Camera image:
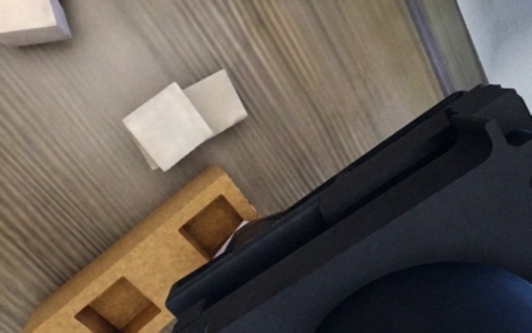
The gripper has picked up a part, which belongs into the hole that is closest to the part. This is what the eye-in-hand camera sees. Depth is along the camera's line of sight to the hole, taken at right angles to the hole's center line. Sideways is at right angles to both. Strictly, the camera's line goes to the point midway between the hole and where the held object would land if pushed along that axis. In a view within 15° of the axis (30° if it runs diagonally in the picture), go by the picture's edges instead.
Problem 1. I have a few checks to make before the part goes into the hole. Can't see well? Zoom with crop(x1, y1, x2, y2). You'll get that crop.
crop(110, 140, 300, 330)
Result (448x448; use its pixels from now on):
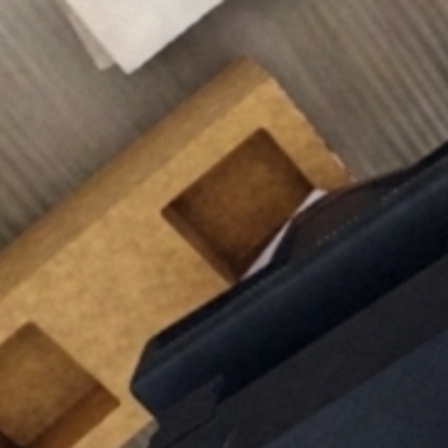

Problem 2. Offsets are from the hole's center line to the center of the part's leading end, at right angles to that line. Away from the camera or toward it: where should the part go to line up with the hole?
Toward it

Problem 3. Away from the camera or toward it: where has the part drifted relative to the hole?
Away from it

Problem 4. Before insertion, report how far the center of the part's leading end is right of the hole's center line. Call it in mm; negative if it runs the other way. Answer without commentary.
+6

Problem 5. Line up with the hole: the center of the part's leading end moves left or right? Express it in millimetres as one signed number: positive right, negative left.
-6

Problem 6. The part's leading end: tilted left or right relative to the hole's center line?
left

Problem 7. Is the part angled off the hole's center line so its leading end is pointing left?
yes

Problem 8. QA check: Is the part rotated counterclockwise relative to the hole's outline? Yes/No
Yes
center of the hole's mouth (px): (251, 213)
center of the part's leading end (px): (318, 277)
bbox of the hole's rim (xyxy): [158, 123, 337, 299]
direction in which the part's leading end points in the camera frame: [-0.45, 0.07, 0.89]
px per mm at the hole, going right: 4.4
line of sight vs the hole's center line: 22°
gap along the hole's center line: 8 mm
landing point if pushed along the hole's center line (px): (309, 262)
